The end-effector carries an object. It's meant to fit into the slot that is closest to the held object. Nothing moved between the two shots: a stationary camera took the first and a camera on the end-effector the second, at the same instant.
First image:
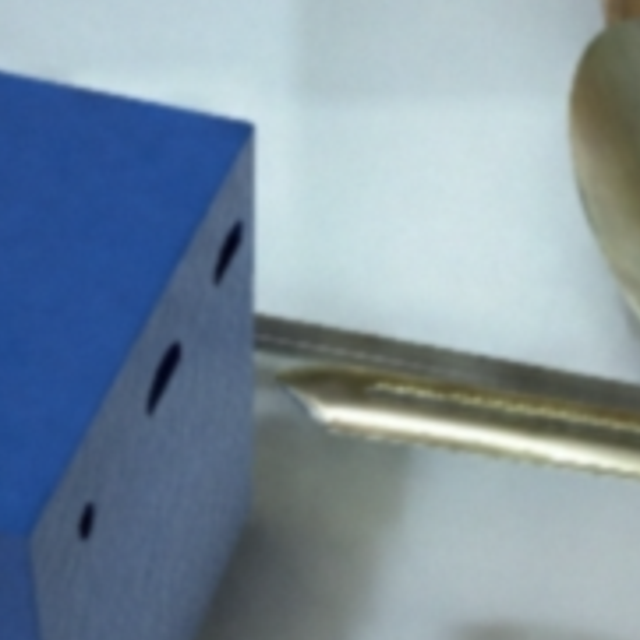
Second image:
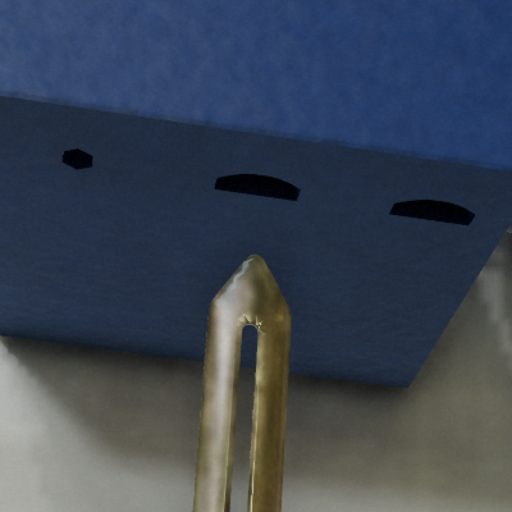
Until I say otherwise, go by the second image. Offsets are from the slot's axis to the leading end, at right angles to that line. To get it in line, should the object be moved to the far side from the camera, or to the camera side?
To the far side from the camera, 2.8 mm.
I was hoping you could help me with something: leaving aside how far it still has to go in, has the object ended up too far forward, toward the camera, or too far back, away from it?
forward
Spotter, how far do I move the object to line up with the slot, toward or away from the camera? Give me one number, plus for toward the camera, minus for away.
-2.8 mm
